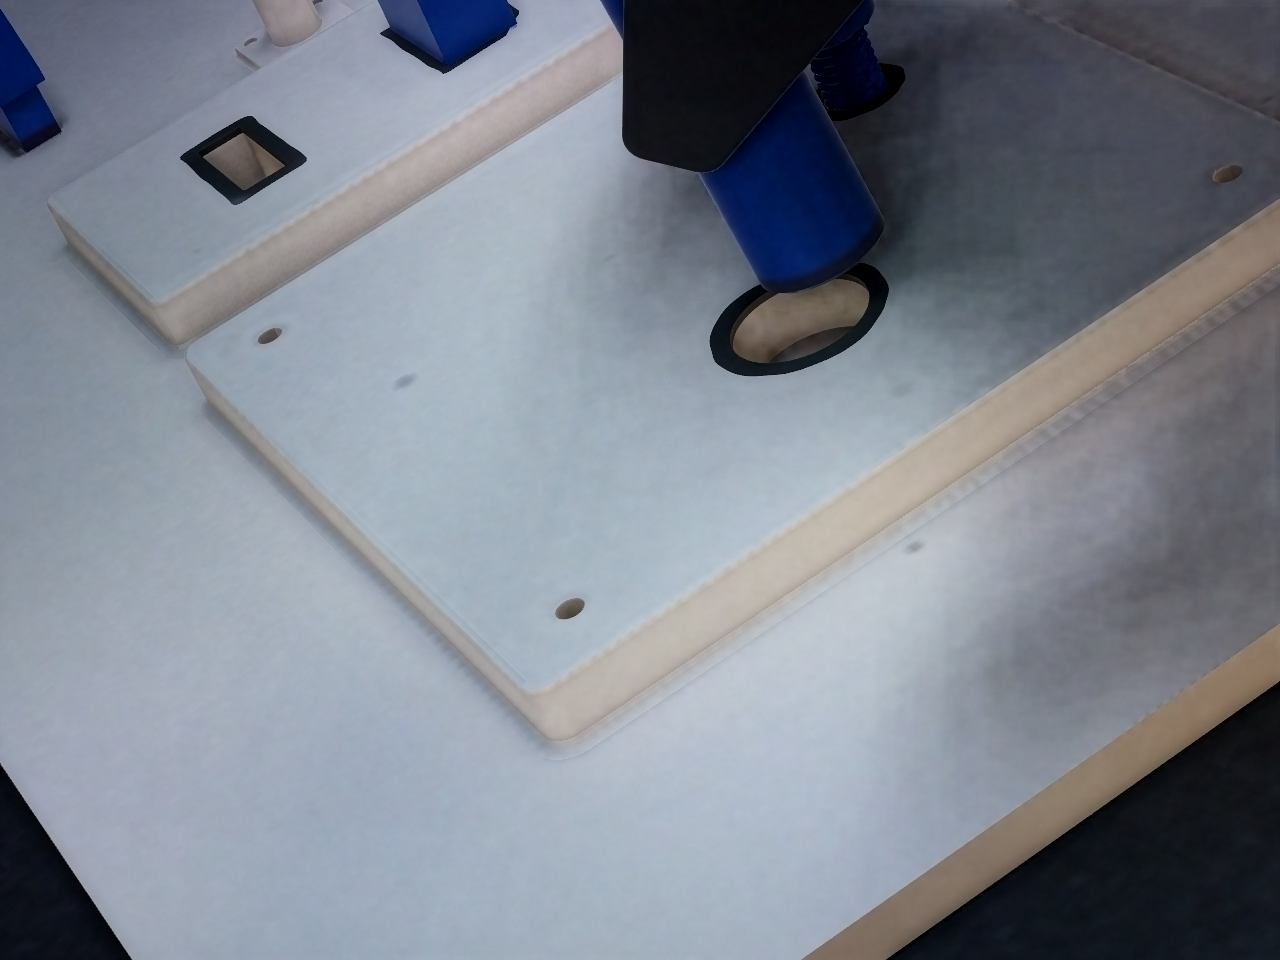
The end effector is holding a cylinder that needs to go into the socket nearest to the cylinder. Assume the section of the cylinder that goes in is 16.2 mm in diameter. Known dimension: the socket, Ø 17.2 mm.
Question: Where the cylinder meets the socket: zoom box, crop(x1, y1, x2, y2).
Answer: crop(570, 60, 970, 460)
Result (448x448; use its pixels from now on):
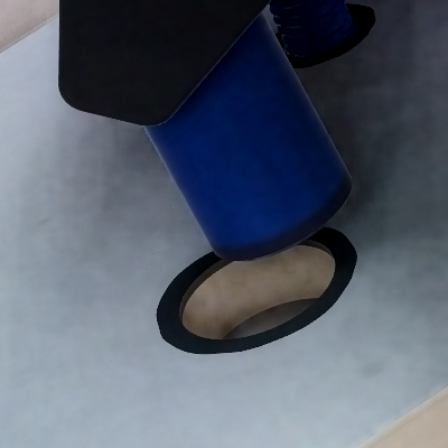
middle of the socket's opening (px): (256, 288)
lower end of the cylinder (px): (284, 217)
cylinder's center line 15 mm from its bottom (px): (218, 99)
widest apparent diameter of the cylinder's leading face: 156 px
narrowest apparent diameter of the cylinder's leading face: 64 px
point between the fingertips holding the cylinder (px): (127, 78)
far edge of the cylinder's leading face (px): (272, 187)
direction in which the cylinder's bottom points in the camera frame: [0.47, 0.77, 0.44]
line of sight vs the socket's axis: 59°
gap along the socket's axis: 4 mm
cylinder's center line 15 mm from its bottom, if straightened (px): (235, 98)
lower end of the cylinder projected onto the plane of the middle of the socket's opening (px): (298, 251)
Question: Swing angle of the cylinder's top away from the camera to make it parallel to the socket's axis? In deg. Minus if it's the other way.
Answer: -6
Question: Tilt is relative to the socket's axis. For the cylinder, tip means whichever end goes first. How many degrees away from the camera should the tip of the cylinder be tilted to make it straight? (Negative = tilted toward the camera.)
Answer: 6°
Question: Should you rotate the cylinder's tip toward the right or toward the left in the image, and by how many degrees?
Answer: Toward the left, 6°
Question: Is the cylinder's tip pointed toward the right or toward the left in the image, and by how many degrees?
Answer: Toward the right, 6°
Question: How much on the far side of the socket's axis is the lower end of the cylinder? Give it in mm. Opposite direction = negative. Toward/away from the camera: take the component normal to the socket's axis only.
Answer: +4
